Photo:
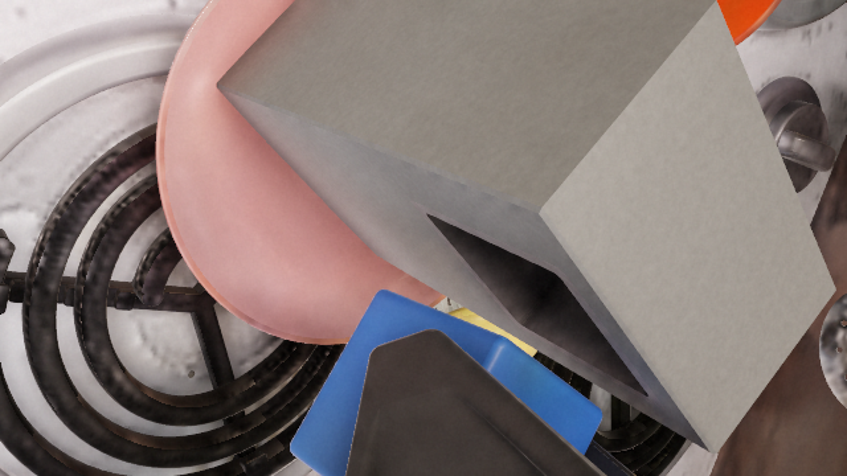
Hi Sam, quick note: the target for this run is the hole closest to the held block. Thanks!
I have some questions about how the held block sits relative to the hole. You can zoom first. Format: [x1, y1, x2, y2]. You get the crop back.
[240, 26, 690, 476]
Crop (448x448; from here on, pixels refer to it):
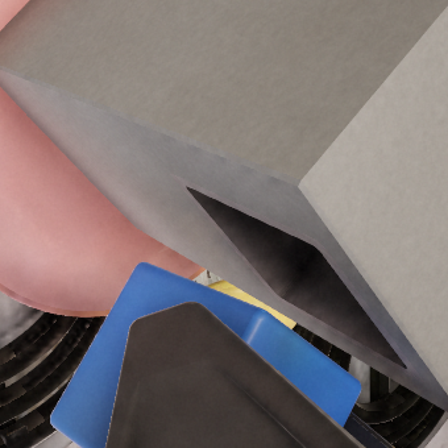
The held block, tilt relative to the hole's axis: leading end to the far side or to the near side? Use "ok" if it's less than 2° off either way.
ok
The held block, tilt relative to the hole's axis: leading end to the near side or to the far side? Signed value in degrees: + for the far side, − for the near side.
-1
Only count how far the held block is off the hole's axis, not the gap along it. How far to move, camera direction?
2 mm toward the camera.
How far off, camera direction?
2 mm too far from the camera.
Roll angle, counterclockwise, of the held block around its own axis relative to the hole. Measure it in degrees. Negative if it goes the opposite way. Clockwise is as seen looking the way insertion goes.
-2
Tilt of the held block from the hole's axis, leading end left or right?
left
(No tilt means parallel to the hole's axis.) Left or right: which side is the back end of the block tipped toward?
Right
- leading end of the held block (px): (251, 320)
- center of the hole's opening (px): (294, 275)
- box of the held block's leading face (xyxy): [137, 256, 367, 385]
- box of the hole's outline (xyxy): [183, 184, 409, 371]
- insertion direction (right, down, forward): [0.64, -0.74, 0.18]
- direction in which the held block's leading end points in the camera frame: [0.48, -0.85, 0.19]
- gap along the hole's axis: 9 mm
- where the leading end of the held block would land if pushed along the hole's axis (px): (288, 275)
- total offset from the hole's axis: 2 mm
